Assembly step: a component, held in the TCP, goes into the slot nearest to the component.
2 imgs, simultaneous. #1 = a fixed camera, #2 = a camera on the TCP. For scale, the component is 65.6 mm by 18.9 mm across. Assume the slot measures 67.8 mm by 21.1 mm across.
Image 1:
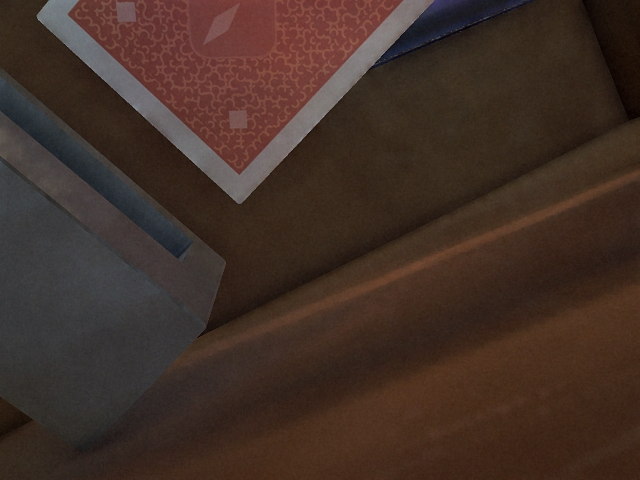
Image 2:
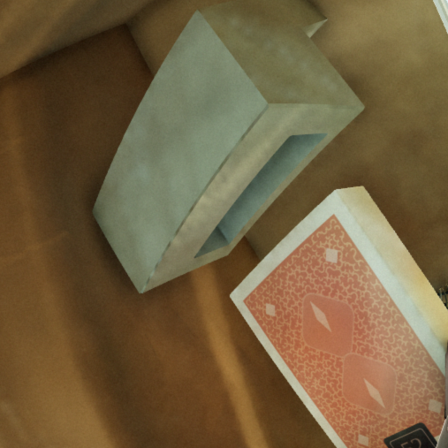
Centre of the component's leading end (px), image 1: (151, 115)
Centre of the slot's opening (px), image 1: (86, 165)
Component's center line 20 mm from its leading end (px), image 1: (201, 58)
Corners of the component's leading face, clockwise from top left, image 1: (33, 16), (68, 28), (247, 195), (238, 206)
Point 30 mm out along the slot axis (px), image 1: (162, 78)
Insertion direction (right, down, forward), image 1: [-0.69, 0.71, 0.12]
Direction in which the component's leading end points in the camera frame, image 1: [-0.70, 0.70, 0.15]
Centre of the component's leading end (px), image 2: (289, 242)
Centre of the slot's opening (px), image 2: (253, 198)
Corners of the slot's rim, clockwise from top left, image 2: (290, 135), (328, 132), (229, 244), (192, 259)
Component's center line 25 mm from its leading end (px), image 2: (326, 297)
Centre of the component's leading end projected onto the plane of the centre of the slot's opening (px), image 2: (260, 200)
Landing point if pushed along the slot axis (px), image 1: (103, 170)

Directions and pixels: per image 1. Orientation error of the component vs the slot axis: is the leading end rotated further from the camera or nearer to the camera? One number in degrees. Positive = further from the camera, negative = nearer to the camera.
2

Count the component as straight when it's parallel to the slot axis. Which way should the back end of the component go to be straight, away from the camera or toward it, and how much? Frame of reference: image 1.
Away from the camera, 2 degrees.

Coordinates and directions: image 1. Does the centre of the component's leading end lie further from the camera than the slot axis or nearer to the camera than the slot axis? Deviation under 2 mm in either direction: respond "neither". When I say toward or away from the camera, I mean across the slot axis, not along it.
Further

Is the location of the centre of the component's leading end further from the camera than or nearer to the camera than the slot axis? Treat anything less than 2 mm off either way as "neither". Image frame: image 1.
Further

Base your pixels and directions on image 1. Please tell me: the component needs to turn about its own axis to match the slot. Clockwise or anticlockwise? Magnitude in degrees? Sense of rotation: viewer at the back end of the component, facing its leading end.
3° anticlockwise

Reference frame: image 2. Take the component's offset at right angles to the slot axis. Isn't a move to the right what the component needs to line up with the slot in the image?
No

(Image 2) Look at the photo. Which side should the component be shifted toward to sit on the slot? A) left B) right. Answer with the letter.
A
